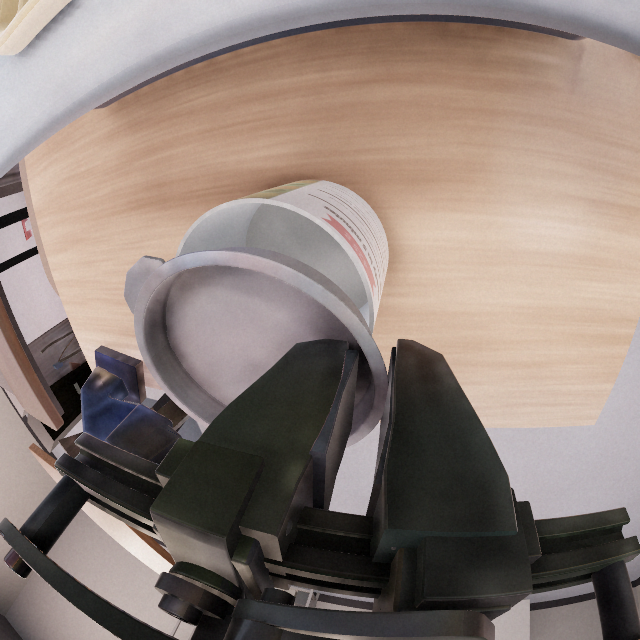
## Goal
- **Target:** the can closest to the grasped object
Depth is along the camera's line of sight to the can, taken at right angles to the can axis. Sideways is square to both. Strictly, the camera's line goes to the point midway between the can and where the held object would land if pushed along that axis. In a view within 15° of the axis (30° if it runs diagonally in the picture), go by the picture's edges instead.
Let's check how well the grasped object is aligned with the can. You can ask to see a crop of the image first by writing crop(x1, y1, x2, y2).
crop(70, 100, 450, 480)
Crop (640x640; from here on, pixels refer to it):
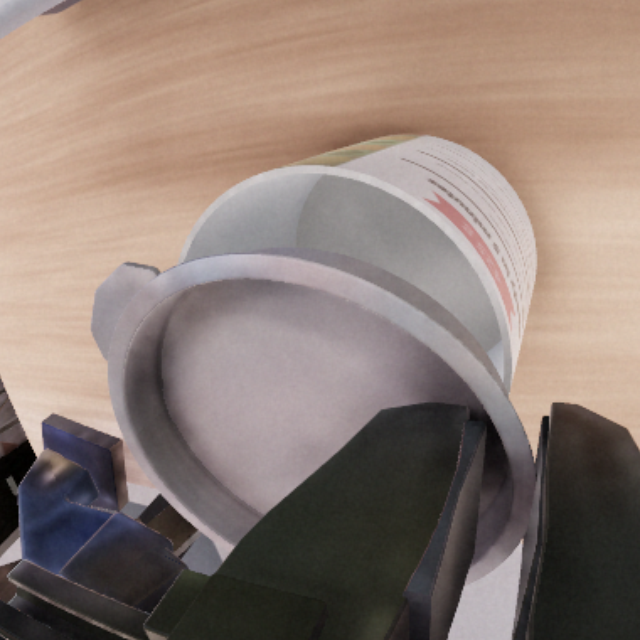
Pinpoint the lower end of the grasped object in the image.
(323, 424)
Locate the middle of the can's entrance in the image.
(322, 355)
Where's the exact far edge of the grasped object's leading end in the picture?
(255, 504)
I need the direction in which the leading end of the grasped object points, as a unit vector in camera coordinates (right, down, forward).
[0.21, -0.57, 0.80]
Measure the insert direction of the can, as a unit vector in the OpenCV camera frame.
[0.26, -0.48, 0.84]
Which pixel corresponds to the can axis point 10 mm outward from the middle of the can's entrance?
(295, 384)
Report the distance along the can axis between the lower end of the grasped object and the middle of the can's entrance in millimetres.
10 mm
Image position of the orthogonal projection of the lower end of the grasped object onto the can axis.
(295, 385)
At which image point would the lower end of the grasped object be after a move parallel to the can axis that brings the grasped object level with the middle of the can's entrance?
(347, 391)
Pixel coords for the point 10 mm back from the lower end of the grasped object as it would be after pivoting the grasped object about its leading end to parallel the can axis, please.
(296, 463)
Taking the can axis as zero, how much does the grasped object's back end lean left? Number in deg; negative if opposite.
-6
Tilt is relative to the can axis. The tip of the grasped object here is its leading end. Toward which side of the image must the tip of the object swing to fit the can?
Right
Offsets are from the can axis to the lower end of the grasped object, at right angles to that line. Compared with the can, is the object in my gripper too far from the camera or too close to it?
It's too far from the camera.
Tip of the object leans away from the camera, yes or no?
No
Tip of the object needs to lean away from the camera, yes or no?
Yes
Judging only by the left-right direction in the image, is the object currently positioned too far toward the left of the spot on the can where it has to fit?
No
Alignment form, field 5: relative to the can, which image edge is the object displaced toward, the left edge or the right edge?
Right edge
